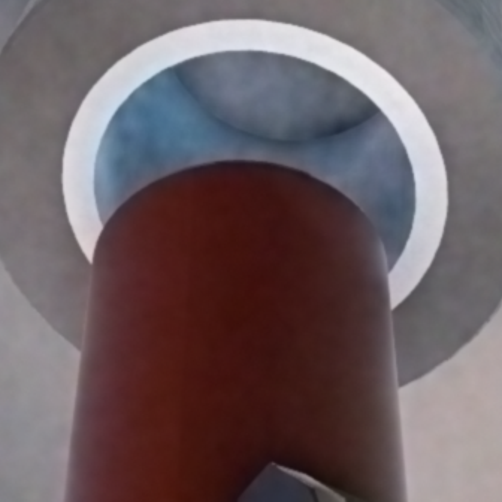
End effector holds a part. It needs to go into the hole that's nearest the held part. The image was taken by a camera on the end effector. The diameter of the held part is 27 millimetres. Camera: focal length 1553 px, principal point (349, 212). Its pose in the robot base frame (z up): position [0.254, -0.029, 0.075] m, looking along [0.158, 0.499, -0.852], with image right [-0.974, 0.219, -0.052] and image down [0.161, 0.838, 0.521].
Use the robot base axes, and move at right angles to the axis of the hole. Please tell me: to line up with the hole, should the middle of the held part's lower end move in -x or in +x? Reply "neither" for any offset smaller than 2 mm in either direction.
neither

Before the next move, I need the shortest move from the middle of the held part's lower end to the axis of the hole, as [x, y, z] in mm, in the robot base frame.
[-1.5, -3.5, 0.0]

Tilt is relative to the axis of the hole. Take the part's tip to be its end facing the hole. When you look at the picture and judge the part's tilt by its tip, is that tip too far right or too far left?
The tip is too far left.

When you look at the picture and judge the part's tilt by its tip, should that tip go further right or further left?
The tip should go further right.

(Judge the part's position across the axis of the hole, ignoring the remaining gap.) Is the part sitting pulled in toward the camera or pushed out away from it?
Pushed out away from the camera, 3.8 mm.

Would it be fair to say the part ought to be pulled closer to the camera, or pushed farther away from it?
pulled

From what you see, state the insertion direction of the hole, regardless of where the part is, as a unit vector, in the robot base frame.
[0.00, 0.00, -1.00]

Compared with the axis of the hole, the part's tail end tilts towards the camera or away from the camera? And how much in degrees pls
Away, 8°

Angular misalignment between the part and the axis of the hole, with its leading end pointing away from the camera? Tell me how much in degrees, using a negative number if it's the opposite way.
-8

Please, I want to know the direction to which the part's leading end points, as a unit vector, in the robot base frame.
[0.06, -0.18, -0.98]
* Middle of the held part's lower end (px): (240, 270)
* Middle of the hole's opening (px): (254, 196)
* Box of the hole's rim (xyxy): [93, 50, 415, 327]
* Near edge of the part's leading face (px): (266, 157)
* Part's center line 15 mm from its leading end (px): (238, 391)
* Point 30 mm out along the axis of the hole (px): (214, 393)
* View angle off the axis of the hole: 32°
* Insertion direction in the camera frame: [0.05, -0.52, 0.85]
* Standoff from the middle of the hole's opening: 6.9 mm
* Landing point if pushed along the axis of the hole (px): (248, 230)
